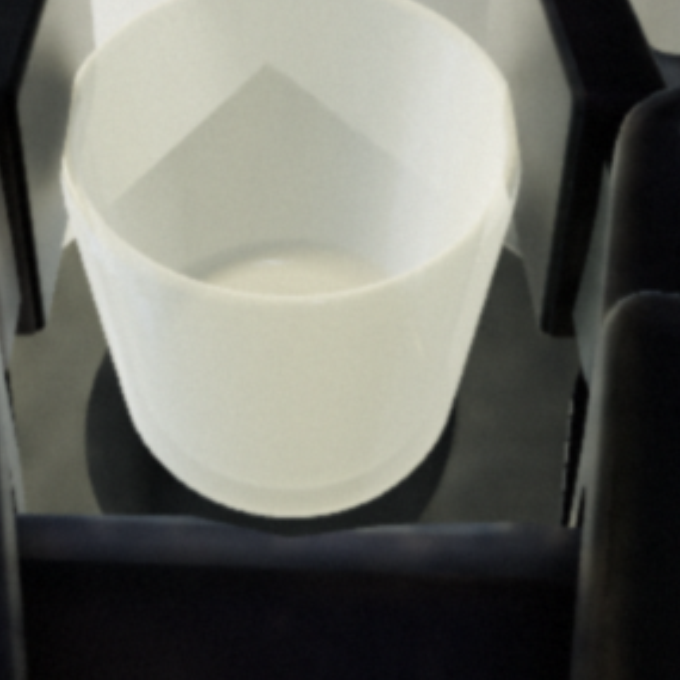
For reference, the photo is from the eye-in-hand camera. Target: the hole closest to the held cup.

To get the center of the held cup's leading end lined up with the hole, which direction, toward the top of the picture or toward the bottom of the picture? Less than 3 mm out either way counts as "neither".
neither
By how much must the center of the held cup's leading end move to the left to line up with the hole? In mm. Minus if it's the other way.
4
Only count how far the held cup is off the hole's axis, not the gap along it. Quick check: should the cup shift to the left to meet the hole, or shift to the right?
It should shift to the left.
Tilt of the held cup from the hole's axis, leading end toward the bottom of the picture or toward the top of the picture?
down
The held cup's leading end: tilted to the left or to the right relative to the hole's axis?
left
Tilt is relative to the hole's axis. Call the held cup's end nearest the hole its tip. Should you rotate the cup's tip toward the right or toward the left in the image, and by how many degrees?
Toward the right, 14°
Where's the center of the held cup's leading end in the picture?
(287, 378)
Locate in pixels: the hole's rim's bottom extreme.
(269, 604)
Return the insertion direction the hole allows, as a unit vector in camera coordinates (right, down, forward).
[0.30, 0.55, 0.78]
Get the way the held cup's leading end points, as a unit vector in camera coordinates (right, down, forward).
[0.05, 0.71, 0.71]
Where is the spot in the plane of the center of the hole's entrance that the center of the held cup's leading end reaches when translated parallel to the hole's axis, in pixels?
(300, 400)
